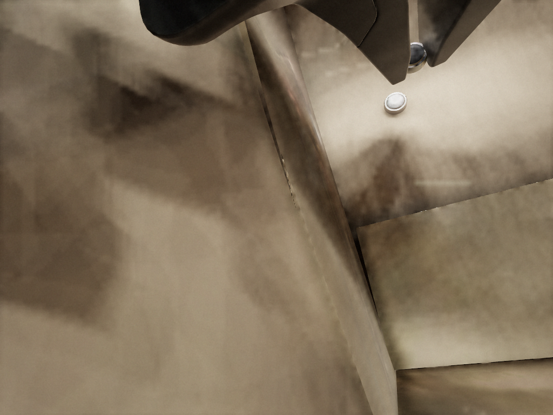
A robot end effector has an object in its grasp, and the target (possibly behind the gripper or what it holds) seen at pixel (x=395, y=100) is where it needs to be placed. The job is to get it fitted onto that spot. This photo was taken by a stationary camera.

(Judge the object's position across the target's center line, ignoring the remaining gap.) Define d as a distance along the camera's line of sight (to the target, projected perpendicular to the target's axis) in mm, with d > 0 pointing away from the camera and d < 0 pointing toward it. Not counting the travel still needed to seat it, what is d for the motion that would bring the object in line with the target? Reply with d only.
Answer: 0.7
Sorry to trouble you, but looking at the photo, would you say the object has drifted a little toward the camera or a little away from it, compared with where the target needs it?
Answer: toward
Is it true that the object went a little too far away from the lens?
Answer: No
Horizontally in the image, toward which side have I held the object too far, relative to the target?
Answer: The right.
